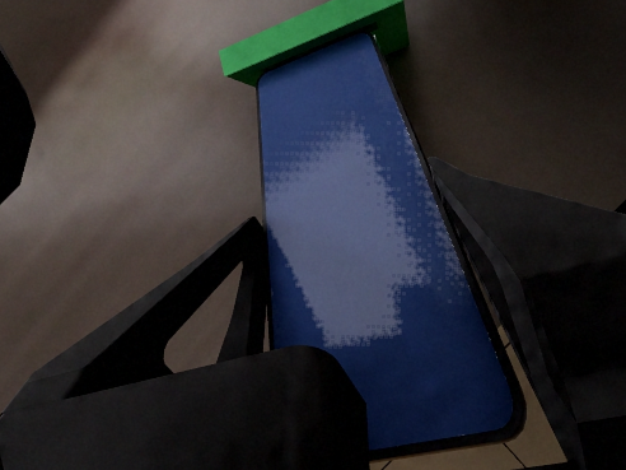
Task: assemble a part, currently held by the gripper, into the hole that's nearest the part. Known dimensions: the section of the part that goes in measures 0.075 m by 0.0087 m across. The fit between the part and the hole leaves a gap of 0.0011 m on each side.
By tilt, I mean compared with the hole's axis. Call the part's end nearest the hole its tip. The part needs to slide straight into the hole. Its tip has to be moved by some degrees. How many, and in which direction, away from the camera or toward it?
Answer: 24 degrees, toward the camera.
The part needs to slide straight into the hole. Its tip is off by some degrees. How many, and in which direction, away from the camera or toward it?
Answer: 24 degrees, away from the camera.
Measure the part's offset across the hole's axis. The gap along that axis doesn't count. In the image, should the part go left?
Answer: No
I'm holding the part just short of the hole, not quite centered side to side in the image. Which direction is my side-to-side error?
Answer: Leftward.
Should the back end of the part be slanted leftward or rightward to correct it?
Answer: It should be slanted rightward.
